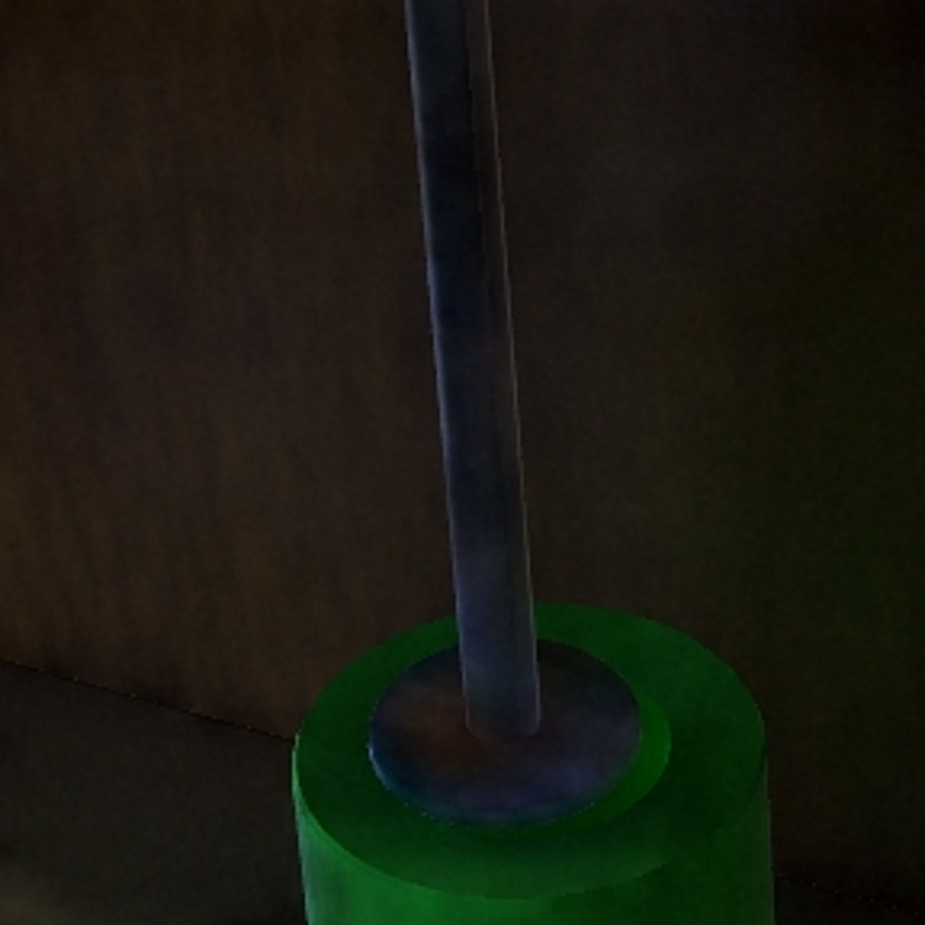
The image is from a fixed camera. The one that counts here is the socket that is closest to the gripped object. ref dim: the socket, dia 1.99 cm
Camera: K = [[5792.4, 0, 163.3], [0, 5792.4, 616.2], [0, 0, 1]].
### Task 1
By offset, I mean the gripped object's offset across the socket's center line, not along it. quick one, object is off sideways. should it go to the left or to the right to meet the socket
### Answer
to the right
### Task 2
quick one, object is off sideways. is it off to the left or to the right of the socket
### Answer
to the left
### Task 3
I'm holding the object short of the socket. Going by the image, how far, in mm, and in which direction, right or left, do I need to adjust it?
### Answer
1.5 mm, right
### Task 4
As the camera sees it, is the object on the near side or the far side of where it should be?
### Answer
the near side
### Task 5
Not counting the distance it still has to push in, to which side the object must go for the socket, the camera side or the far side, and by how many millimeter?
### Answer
To the far side, 1.4 mm.
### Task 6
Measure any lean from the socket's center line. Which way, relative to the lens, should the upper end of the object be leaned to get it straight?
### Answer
Away from the lens
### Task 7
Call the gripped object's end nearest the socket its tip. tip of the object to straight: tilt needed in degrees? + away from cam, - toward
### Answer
-2°
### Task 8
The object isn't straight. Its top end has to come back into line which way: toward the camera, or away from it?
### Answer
away
